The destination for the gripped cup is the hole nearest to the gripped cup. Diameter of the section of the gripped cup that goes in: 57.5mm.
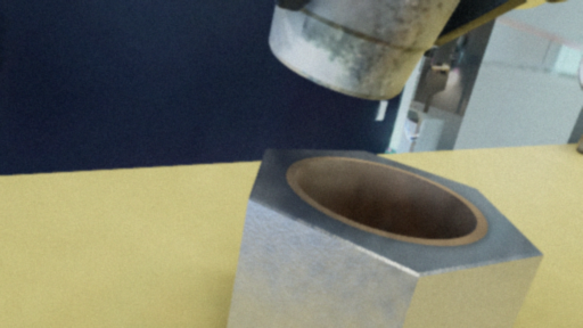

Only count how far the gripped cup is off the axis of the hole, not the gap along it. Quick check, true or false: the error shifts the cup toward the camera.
False
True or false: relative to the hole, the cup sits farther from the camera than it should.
True
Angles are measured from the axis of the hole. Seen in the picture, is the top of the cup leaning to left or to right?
right
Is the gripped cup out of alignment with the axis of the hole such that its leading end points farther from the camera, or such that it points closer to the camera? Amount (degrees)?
10 deg farther
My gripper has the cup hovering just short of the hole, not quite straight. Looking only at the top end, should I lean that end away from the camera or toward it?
Away from the camera.
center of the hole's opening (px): [383, 192]
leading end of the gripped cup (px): [333, 67]
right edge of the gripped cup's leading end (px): [398, 94]
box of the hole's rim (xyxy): [295, 159, 476, 239]
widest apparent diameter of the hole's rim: 188 px
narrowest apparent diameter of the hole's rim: 62 px
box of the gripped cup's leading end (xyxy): [268, 38, 396, 102]
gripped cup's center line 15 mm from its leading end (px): [350, 25]
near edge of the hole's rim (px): [383, 231]
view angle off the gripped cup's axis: 74 deg
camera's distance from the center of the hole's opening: 14.6 cm
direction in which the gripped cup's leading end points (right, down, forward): [-0.32, 0.81, 0.50]
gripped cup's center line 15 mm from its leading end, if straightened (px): [343, 23]
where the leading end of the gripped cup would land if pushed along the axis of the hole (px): [312, 163]
